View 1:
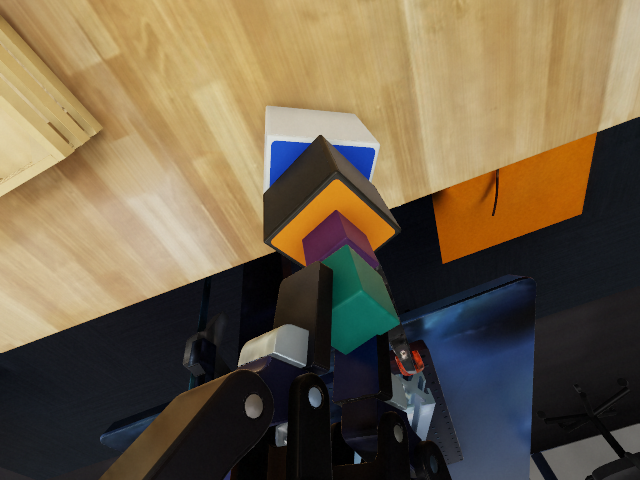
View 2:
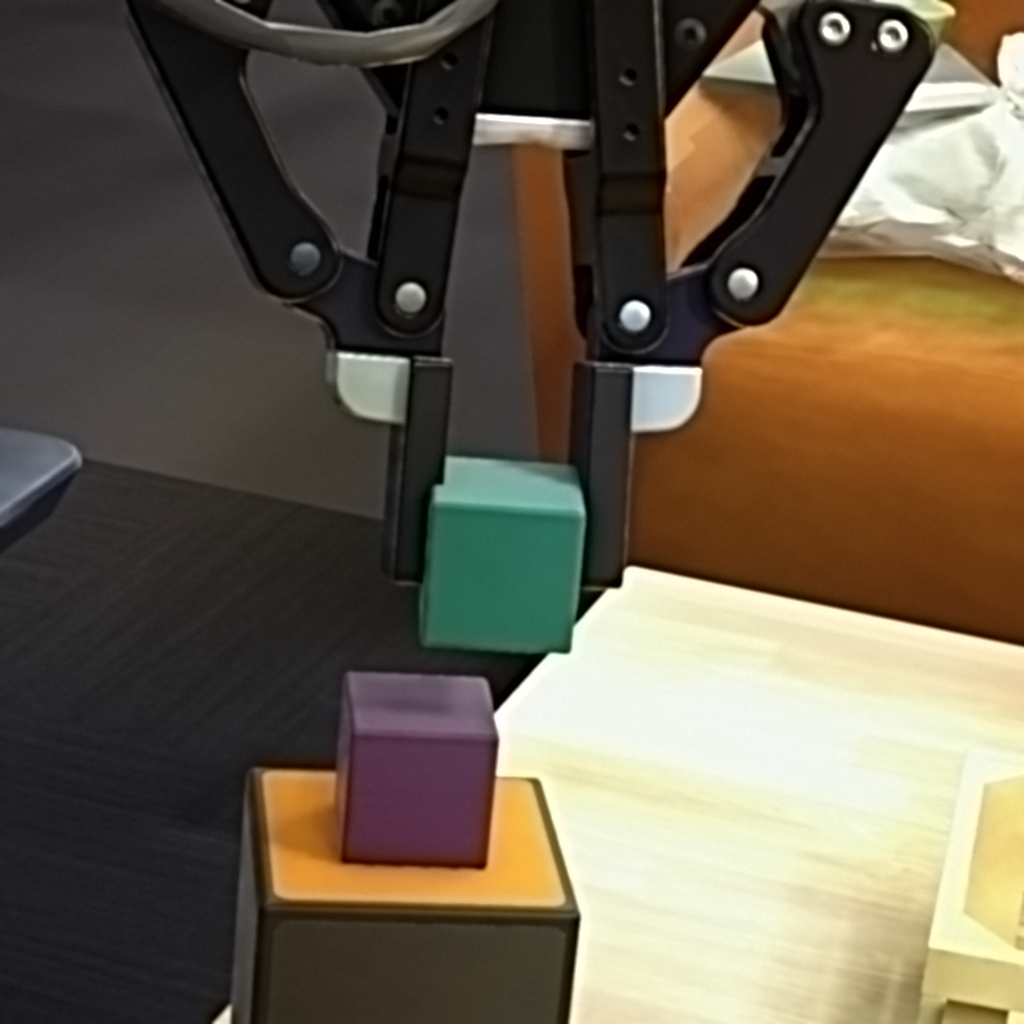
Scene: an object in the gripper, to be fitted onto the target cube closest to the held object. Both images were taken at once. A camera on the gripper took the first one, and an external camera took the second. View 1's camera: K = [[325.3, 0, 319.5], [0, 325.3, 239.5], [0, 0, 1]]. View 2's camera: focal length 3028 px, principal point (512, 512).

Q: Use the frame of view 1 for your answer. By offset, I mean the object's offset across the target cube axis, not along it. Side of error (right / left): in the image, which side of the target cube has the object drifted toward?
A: Left

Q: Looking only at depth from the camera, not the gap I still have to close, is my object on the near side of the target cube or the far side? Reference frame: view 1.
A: It's on the near side.

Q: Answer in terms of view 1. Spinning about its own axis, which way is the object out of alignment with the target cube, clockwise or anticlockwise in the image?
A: It's out clockwise.

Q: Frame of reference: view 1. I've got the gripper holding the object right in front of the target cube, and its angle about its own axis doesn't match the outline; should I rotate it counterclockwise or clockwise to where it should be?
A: Rotate it 4° counterclockwise.

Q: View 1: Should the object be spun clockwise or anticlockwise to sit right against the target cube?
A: anticlockwise

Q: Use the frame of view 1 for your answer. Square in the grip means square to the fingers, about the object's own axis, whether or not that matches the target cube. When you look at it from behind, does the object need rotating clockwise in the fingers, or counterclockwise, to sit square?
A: counterclockwise
